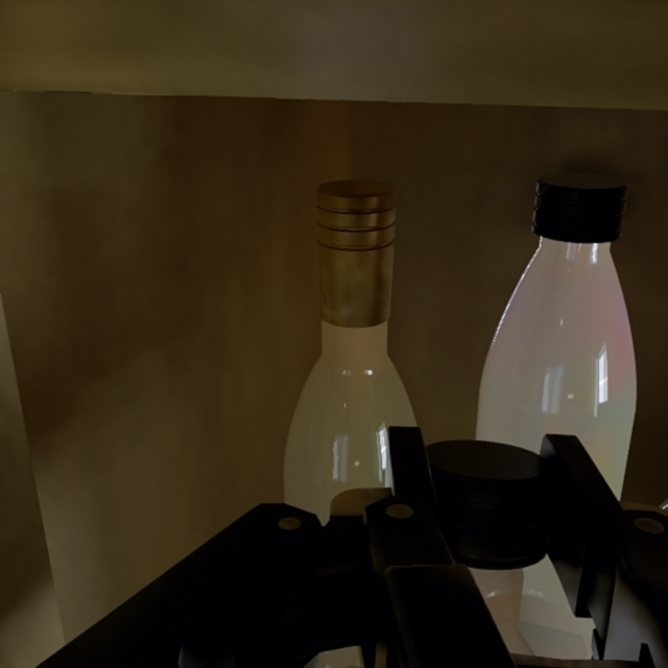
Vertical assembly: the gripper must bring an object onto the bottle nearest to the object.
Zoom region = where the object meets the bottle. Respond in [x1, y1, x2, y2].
[330, 418, 580, 668]
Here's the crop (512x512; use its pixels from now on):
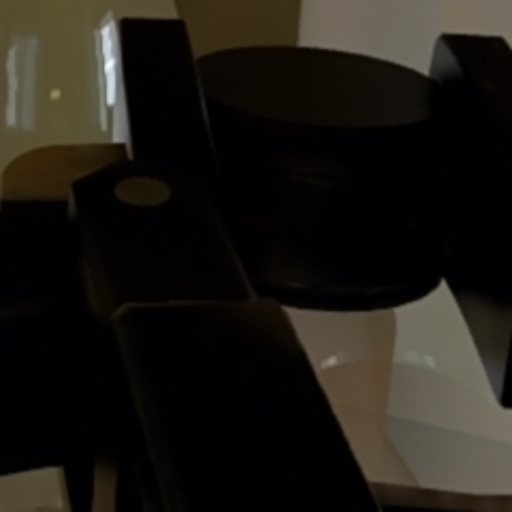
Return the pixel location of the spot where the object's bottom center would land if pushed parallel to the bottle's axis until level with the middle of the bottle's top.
(299, 293)
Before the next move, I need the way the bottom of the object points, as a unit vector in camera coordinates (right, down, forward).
[-0.04, 0.99, 0.14]
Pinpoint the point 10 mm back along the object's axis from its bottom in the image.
(309, 162)
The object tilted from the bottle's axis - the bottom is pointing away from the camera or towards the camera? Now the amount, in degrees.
14.3° towards
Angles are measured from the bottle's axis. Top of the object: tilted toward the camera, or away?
Away
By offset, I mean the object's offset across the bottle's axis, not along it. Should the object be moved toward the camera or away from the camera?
toward the camera
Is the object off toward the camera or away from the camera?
away from the camera
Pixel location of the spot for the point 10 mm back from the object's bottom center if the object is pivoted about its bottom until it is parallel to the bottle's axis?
(309, 173)
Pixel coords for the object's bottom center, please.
(302, 251)
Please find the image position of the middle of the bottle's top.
(277, 308)
